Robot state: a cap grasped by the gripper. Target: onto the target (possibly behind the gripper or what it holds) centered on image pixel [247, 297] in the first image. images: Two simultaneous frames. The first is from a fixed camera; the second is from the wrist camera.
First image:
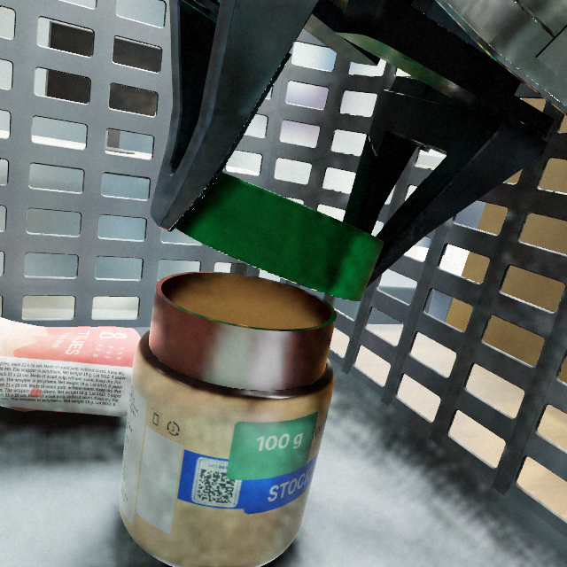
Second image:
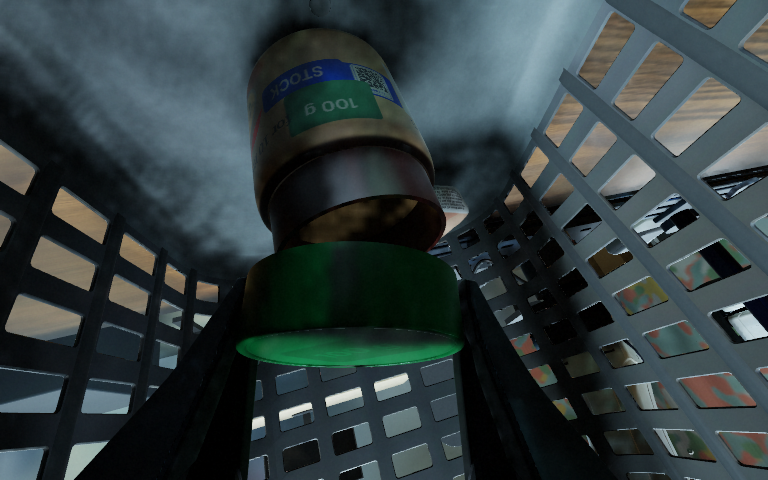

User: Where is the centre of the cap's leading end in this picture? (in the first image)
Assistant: (266, 260)
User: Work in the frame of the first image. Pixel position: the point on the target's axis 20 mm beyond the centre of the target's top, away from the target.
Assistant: (257, 237)
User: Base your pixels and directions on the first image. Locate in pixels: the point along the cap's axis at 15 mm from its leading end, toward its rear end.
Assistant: (284, 218)
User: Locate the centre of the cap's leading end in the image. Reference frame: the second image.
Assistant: (354, 289)
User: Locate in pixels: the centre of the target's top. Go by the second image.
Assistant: (365, 249)
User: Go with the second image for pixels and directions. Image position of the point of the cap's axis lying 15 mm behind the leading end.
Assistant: (354, 334)
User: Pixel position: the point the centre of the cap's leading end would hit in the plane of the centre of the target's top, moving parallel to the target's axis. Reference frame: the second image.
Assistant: (347, 258)
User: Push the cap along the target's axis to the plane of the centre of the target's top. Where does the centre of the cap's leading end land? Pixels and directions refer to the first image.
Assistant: (261, 294)
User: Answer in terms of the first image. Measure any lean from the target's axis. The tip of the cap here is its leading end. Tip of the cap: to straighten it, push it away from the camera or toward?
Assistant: Away
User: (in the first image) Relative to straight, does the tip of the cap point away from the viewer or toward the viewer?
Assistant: toward
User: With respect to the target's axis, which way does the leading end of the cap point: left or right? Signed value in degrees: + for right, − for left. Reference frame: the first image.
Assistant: -12
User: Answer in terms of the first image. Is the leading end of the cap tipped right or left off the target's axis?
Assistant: Left
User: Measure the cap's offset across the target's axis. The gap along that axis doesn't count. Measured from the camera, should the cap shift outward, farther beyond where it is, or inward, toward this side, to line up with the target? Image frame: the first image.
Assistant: Inward
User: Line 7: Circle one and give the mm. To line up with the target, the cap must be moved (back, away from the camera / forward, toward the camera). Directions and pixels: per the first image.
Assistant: Forward, toward the camera, 6.2 mm
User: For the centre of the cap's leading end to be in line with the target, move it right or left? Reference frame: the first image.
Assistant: Left
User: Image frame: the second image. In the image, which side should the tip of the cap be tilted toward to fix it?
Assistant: Left
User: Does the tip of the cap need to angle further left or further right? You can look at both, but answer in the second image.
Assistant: Further left
